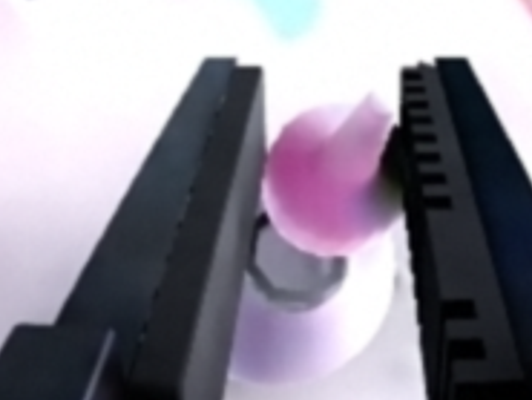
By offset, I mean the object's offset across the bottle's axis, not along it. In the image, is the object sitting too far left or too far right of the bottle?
Right

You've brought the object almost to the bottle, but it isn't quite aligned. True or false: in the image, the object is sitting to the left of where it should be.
False

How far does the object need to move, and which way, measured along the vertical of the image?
7.4 mm toward the bottom

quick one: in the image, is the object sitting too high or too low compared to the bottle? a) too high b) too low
a
